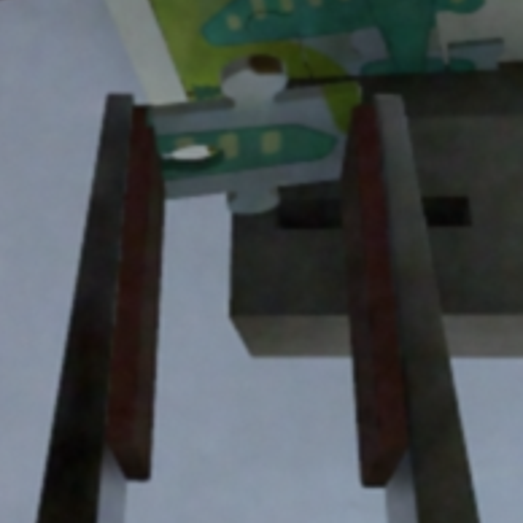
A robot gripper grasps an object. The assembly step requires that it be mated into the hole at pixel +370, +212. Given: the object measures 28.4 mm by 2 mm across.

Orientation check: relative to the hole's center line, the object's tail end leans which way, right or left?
right

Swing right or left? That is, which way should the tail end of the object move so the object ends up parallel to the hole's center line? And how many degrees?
7° left

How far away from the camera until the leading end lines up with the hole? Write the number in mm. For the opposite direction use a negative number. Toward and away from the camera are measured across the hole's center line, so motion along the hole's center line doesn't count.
-3.9

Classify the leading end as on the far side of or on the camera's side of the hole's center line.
far side

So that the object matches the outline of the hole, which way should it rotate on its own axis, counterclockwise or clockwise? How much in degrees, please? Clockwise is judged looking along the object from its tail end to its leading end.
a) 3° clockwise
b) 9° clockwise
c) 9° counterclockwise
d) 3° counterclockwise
b

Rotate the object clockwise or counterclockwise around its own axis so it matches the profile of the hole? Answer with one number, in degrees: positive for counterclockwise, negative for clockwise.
-9

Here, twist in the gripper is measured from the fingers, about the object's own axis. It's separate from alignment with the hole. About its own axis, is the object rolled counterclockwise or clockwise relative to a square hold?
counterclockwise
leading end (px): (252, 207)
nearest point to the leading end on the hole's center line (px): (370, 208)
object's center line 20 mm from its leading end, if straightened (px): (235, 160)
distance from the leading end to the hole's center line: 19.0 mm
